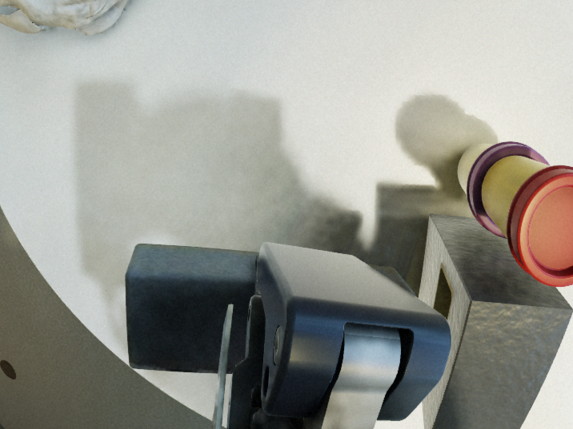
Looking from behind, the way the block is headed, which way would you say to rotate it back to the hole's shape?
Counterclockwise.
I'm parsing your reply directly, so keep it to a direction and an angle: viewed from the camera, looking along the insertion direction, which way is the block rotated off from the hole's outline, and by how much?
clockwise 3°
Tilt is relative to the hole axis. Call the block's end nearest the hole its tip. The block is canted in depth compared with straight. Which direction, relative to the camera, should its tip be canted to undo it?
Toward the camera
